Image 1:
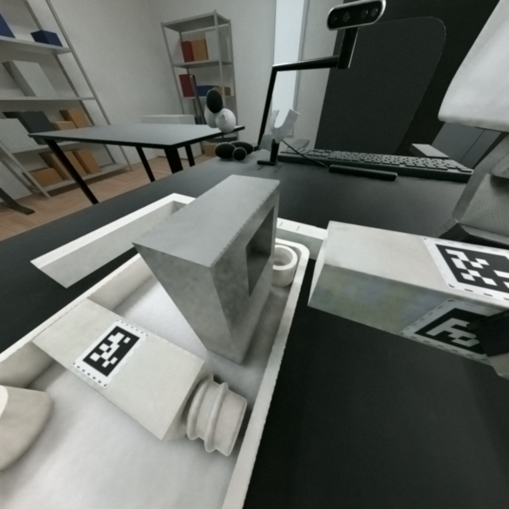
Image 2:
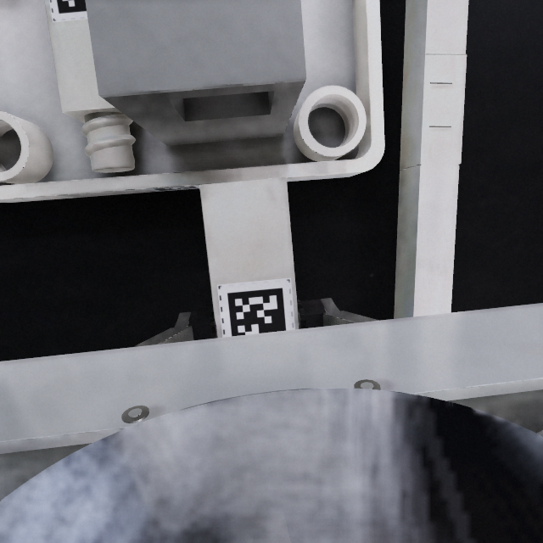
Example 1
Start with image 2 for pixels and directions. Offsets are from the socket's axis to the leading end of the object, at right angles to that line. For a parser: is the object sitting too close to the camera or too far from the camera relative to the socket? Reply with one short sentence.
It is too far from the camera.

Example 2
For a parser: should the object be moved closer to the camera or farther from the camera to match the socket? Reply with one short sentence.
It should be moved closer to the camera.

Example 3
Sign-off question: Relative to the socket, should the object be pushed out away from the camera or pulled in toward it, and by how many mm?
In toward the camera, 1.8 mm

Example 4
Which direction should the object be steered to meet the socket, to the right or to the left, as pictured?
It should be steered to the left.

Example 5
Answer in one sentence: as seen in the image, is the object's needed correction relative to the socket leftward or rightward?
Its needed correction is leftward.

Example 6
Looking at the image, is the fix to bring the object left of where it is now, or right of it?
The fix is to bring it left.
